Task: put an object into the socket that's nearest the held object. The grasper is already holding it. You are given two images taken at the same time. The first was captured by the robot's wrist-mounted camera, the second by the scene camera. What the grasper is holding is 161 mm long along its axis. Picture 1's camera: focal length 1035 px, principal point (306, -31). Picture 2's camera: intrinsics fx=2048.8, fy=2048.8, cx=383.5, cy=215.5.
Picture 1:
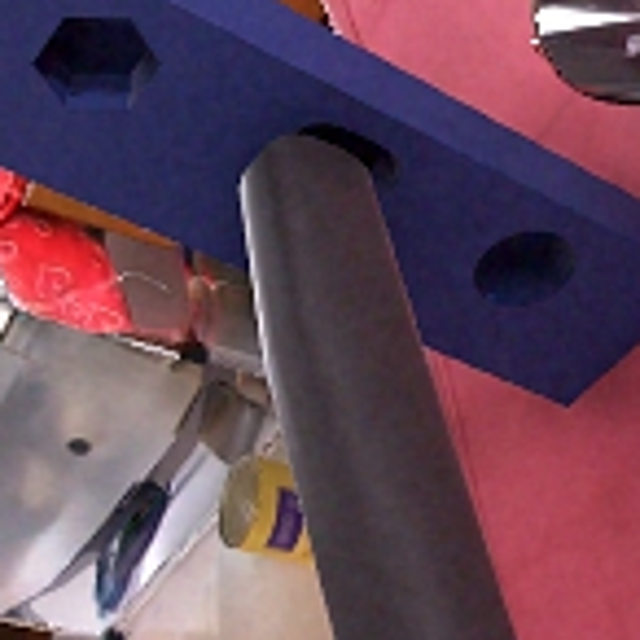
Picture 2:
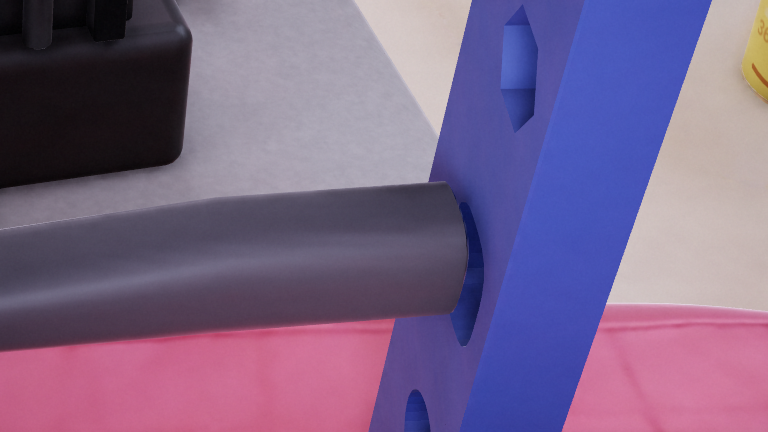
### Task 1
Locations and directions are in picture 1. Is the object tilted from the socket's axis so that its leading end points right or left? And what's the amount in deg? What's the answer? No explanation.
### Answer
left, 2°

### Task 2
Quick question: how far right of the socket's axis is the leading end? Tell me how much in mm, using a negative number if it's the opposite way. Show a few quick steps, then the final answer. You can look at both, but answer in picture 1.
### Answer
Leading end at (304, 181), socket at (331, 176)
Gap along the axis ≈ 3.6 mm
Pushed straight in, it lands at (302, 169)
Its miss has a component of 27.0 px left
Scale that way ≈ 4.92 px/mm
Offset = 27.0 / 4.92 = 5.5 mm
So: -5.5

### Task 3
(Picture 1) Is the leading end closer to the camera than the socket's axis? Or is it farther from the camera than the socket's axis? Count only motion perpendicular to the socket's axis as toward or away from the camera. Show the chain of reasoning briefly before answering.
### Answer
Picture 1: leading end at (304, 181), socket at (331, 176)
Picture 2: leading end at (449, 247), socket at (463, 274)
Let g be the gap along the axis, d the offset away from picture 1's camera, and s the offset to the right in picture 1
s ≈ -5.5 mm
In picture 1 it looks -0.1 mm out along the axis: 0.67 g + 0.74 d + 0.01 s = -0.1
In picture 2 it looks 2.5 mm out along the axis: 0.96 g + 0.27 d + 0.02 s = 2.5
Solving: g = 3.7 mm, d = -3.4 mm
So: closer

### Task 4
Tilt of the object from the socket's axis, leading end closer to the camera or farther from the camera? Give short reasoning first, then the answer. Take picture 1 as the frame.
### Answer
If it were straight, the object would be seen about 42° from end-on
It's seen about 39° from end-on
Its back end leans 42 - 39 = 3° closer to the camera, so its leading end points farther from the camera
So: farther
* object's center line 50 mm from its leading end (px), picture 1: (348, 381)
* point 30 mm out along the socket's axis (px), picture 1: (354, 288)
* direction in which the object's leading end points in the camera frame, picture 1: [-0.14, -0.44, 0.89]
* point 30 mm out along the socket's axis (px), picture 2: (313, 279)
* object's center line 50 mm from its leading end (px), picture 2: (196, 265)
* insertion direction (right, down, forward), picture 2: [0.97, -0.03, 0.24]
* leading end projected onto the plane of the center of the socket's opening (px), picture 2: (467, 247)

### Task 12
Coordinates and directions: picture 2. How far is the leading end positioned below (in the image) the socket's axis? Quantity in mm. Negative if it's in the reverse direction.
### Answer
-5.2

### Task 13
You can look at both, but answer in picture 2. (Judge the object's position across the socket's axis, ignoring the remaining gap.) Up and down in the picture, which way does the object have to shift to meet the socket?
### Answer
Down
